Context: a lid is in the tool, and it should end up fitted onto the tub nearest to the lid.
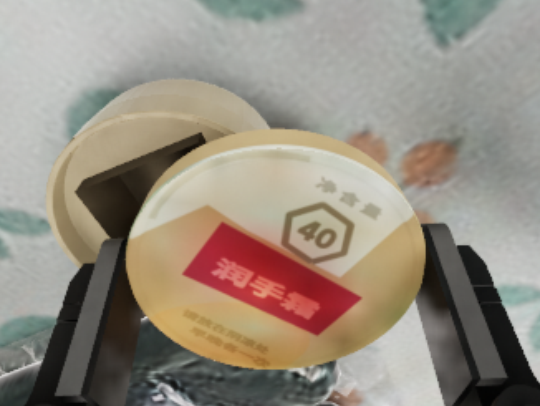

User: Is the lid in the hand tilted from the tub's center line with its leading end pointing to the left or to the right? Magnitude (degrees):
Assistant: 0°
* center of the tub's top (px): [169, 221]
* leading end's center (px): [275, 249]
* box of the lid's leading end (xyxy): [137, 128, 412, 338]
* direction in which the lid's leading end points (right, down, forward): [0.00, -0.46, 0.89]
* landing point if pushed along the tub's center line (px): [274, 232]
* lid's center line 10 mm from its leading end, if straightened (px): [276, 277]
